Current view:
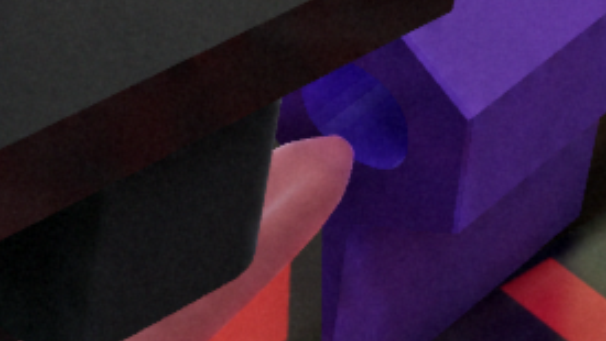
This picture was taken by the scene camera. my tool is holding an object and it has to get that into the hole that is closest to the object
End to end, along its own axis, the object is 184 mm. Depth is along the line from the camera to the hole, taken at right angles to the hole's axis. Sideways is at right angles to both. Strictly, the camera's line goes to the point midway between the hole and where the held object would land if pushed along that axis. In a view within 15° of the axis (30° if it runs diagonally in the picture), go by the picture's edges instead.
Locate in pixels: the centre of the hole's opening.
(354, 112)
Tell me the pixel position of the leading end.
(342, 147)
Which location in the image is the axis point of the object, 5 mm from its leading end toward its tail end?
(305, 179)
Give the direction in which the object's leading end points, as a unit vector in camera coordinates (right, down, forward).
[0.65, -0.54, 0.54]
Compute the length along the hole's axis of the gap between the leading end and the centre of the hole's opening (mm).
5 mm
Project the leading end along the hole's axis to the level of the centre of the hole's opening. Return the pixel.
(382, 116)
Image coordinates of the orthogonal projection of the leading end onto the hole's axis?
(314, 141)
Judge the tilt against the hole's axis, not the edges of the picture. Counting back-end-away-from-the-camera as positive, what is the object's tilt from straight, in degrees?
5 degrees
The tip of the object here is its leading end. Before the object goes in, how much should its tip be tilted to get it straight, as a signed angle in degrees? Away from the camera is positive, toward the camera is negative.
+5°
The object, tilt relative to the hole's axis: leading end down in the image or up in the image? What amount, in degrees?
Up, 3°
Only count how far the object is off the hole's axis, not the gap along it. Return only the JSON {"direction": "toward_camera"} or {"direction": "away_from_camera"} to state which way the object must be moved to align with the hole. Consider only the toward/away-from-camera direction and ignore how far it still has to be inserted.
{"direction": "away_from_camera"}
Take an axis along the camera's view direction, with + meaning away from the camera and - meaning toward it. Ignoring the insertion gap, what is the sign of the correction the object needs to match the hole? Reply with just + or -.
+
